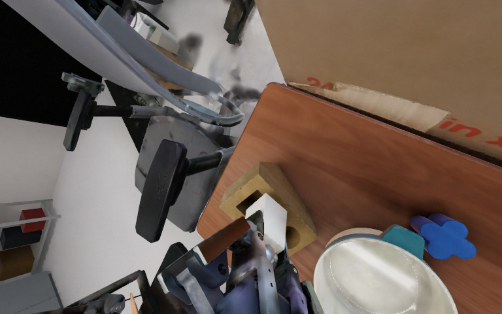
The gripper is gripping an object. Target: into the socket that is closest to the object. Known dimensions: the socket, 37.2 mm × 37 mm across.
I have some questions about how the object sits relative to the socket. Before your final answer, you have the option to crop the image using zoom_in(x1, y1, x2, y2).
zoom_in(220, 160, 320, 260)
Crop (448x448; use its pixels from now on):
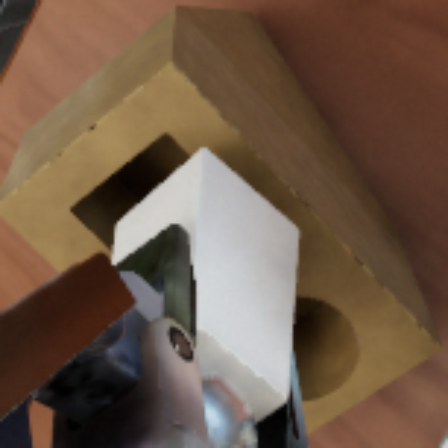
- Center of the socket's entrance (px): x=161, y=216
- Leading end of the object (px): x=206, y=225
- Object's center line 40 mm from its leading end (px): x=197, y=334
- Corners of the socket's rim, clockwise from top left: x=68, y=209, x=166, y=130, x=256, y=223, x=156, y=296
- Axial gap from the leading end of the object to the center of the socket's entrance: 0.6 cm
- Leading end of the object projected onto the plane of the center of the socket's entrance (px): x=206, y=214
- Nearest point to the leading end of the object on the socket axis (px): x=160, y=227
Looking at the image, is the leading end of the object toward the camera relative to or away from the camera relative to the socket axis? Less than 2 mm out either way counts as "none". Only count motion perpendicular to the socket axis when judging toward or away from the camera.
none
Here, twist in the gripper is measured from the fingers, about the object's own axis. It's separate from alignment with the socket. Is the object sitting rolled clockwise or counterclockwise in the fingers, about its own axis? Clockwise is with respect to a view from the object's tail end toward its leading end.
Counterclockwise
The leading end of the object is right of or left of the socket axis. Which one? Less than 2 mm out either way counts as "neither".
Right
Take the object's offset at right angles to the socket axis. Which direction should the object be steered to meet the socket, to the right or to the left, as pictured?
It should be steered to the left.
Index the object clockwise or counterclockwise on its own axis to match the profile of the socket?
Clockwise
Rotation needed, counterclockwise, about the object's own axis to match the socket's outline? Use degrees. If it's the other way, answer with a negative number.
-5.1
